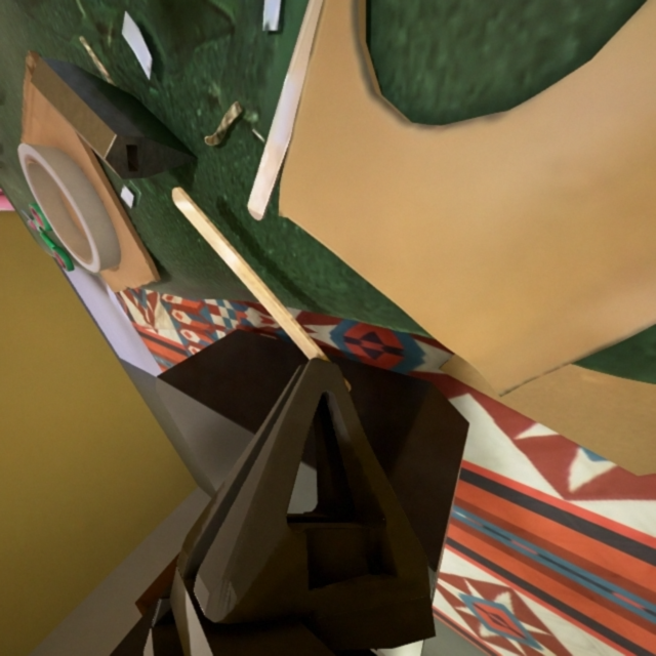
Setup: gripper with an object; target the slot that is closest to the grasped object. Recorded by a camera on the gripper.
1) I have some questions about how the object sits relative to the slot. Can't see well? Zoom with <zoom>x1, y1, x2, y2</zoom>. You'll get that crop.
<zoom>110, 140, 260, 290</zoom>
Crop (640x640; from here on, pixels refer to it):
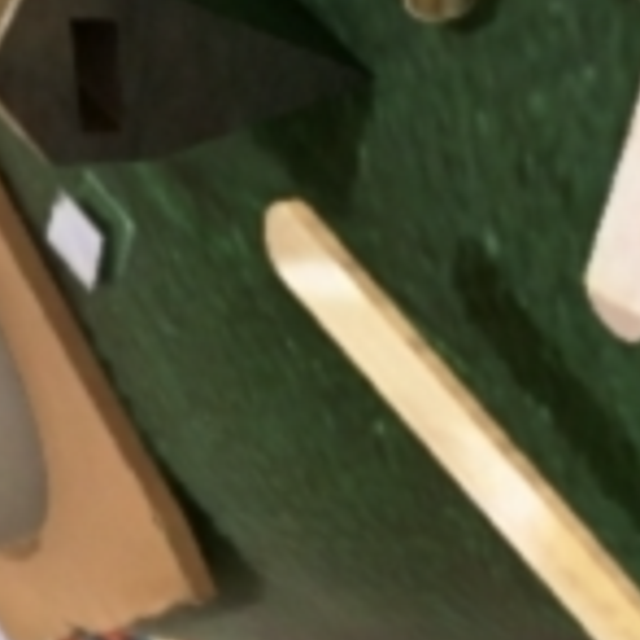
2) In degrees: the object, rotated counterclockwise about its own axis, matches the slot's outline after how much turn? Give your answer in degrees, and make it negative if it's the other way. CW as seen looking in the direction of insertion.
-2.4
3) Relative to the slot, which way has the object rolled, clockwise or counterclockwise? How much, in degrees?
2.4 degrees counterclockwise
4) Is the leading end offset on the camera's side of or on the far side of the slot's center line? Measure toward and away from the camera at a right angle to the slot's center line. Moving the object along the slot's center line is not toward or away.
Far side
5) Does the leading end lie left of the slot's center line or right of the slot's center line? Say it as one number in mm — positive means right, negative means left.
+2.9
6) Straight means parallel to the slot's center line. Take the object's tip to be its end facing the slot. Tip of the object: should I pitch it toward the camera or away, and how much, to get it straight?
Away, 8.7°
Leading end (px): x=274, y=219
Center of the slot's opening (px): x=99, y=78
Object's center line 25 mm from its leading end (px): x=434, y=406
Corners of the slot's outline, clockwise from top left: x=69, y=17, x=117, y=19, x=125, y=132, x=80, y=134
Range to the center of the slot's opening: 15.9 cm
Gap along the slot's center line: 20.0 mm
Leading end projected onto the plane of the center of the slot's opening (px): x=152, y=93
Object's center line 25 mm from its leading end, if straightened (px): x=432, y=381
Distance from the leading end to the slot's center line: 5.5 mm
